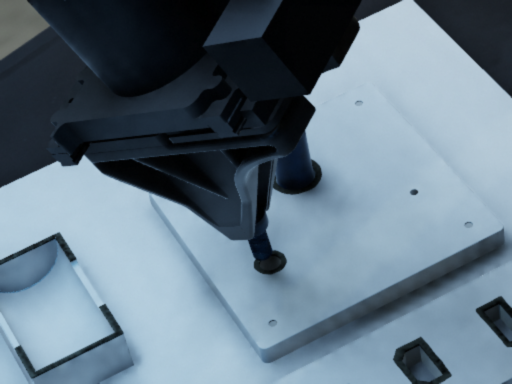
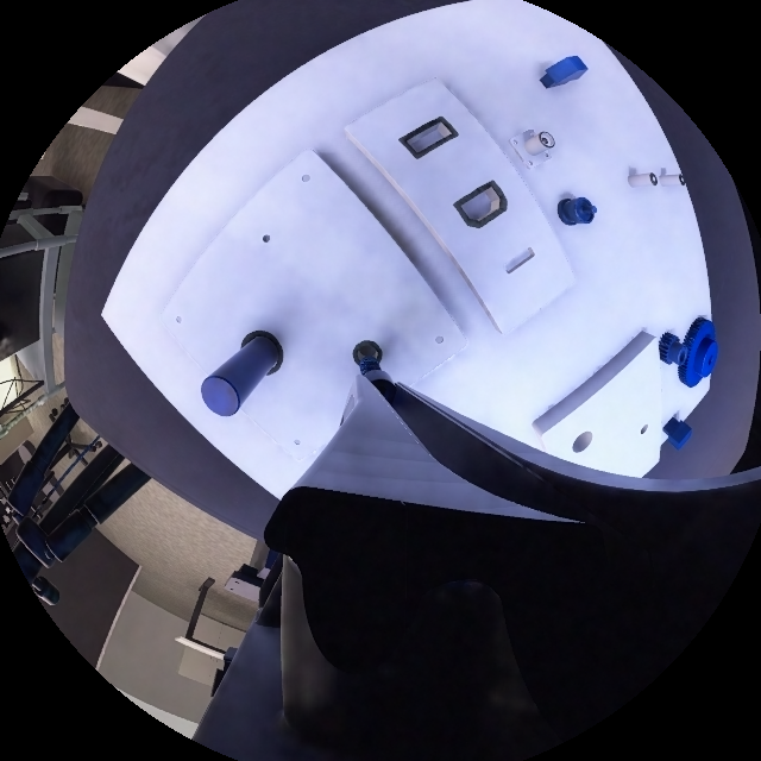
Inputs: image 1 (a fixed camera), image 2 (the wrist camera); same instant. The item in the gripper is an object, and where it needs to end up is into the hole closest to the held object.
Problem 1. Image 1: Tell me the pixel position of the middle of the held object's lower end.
(262, 253)
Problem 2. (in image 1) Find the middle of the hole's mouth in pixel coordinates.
(270, 262)
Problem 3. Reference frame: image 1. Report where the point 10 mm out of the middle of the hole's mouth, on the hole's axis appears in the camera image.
(266, 245)
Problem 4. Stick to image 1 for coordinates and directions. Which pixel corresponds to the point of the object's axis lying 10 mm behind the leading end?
(258, 238)
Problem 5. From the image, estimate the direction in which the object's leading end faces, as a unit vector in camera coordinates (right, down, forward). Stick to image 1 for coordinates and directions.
[0.19, 0.59, 0.79]
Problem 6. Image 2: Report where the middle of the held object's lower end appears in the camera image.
(368, 364)
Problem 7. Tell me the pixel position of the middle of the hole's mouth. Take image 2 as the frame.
(367, 354)
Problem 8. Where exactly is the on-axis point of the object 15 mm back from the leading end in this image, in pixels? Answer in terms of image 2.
(373, 379)
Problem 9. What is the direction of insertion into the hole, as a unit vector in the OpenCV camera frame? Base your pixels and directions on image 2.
[-0.02, -0.43, 0.90]
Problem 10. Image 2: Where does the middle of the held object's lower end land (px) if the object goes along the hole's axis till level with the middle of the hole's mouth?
(369, 358)
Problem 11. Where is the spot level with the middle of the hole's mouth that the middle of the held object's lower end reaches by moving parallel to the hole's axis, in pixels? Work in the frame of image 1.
(265, 263)
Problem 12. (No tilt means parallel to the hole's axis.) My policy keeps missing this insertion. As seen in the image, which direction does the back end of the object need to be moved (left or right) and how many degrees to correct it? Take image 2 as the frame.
Left, 8 degrees
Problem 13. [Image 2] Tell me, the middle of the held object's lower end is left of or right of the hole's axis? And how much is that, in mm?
0.8 mm right
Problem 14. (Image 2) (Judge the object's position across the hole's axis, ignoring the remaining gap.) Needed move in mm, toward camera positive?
1.8 mm
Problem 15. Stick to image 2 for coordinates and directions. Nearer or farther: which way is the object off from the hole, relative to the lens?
Farther
